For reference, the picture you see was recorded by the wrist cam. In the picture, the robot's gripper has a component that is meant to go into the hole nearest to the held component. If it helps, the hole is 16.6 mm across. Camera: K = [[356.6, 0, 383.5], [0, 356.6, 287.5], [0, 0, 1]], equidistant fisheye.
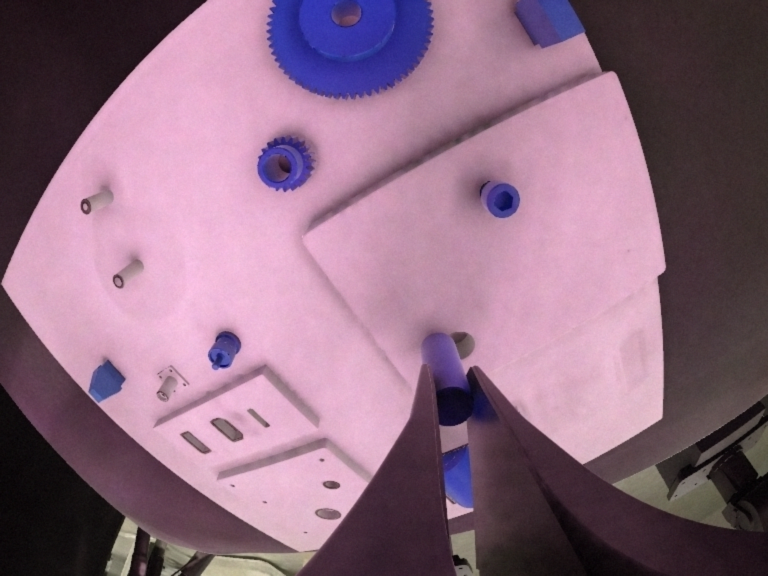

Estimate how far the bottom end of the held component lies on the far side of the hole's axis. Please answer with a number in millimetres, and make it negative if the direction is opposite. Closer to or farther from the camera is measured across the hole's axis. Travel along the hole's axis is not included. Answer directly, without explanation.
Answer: -6

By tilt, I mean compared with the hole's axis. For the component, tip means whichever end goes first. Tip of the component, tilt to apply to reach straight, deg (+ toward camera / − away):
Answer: 13°

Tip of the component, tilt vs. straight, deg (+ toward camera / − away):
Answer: -13°
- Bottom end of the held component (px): (437, 348)
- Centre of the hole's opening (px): (457, 346)
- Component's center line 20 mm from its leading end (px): (442, 368)
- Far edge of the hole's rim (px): (460, 360)
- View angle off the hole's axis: 38 degrees
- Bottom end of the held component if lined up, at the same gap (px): (459, 353)
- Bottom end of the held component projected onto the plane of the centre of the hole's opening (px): (436, 342)
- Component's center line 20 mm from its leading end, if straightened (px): (444, 377)
